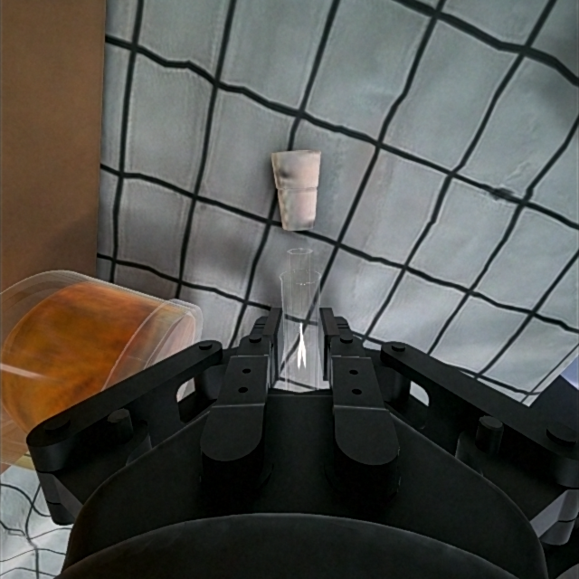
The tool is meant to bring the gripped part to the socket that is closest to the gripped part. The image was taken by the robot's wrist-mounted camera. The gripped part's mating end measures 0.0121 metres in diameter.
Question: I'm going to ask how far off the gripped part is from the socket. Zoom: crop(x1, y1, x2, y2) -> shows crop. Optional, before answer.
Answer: crop(240, 180, 390, 330)
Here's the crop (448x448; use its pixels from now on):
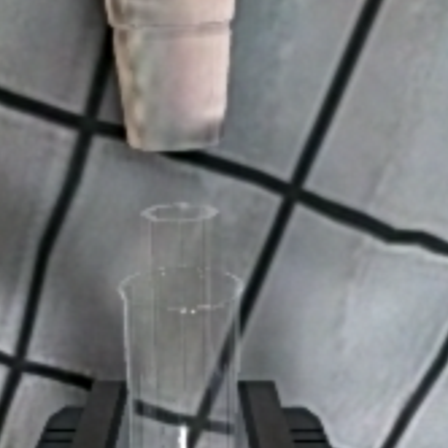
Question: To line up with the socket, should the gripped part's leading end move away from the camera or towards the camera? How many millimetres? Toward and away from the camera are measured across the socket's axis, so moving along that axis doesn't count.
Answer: Can't tell exactly from this view: probably between 3 mm towards and 7 mm away. I'd look again from closer, or from another side.
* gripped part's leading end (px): (179, 212)
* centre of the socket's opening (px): (175, 142)
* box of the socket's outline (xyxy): [133, 134, 217, 150]
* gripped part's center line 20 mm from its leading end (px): (181, 327)
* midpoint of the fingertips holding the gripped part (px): (183, 445)
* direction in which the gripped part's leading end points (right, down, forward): [-0.03, -0.93, -0.36]
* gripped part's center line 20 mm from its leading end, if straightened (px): (184, 326)
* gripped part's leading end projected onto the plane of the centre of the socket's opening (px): (177, 142)
